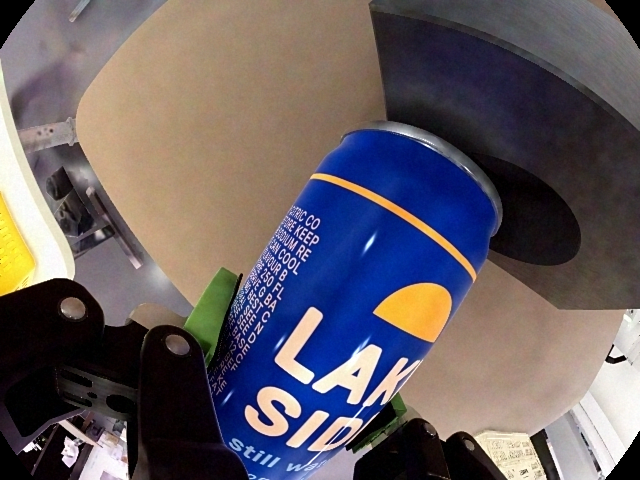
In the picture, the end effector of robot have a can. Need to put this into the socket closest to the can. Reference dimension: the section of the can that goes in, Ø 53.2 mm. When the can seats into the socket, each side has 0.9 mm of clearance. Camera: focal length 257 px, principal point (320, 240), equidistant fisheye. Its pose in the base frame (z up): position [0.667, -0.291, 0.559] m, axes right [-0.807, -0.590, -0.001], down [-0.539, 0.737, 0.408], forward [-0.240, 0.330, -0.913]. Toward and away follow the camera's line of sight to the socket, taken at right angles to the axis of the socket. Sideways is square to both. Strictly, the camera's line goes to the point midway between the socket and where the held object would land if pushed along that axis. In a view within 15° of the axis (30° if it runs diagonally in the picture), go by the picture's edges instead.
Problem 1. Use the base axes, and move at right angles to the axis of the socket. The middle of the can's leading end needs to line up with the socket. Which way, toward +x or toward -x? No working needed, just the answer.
-x

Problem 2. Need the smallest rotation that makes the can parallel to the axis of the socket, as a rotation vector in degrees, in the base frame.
[3, 1, -1]

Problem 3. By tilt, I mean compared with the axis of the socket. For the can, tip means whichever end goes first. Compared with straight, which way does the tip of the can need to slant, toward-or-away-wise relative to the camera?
Away from the camera

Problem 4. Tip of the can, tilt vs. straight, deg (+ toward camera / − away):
3°

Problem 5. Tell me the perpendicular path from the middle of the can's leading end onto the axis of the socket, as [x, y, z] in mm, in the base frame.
[-22.6, -4.4, 11.1]

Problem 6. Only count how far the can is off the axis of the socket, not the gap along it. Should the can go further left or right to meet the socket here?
right

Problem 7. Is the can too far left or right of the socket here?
left

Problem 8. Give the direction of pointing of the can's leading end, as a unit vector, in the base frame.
[0.03, -0.94, -0.33]

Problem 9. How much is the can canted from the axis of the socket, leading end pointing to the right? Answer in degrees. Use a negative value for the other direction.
0

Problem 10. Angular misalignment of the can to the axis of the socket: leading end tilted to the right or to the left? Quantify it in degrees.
0°

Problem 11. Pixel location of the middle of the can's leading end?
(422, 178)

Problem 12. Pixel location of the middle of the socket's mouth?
(496, 217)

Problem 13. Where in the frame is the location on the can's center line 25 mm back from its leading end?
(379, 251)

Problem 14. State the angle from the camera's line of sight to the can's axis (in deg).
67°

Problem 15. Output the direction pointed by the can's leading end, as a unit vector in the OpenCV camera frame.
[0.54, -0.84, -0.02]

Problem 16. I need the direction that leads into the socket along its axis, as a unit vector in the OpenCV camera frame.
[0.55, -0.84, 0.03]

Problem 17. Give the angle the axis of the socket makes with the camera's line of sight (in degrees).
64°

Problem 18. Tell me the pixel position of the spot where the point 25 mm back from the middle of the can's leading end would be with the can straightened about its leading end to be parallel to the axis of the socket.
(379, 250)

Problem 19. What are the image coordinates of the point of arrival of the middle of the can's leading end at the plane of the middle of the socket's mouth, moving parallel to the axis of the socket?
(425, 172)
